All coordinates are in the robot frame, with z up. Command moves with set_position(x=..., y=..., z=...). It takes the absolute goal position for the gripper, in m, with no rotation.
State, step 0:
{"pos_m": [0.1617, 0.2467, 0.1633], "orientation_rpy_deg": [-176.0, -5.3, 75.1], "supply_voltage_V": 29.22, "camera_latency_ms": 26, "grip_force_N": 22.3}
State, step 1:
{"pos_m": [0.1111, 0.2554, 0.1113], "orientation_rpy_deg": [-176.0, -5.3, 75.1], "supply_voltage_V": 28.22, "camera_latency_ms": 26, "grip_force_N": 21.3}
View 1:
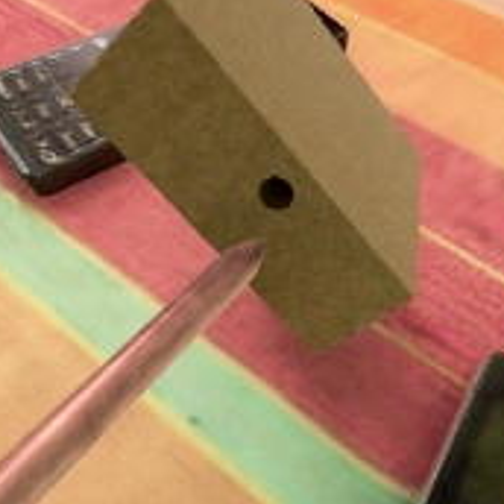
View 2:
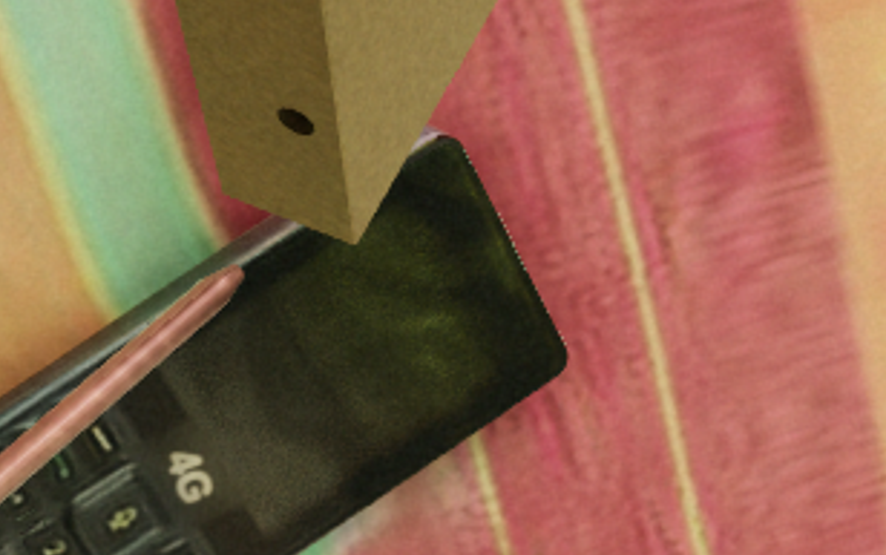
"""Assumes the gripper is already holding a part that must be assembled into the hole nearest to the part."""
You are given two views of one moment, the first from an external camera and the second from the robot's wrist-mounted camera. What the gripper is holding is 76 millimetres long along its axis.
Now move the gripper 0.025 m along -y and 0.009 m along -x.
set_position(x=0.1021, y=0.2304, z=0.1113)
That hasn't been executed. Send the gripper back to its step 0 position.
set_position(x=0.1617, y=0.2467, z=0.1633)
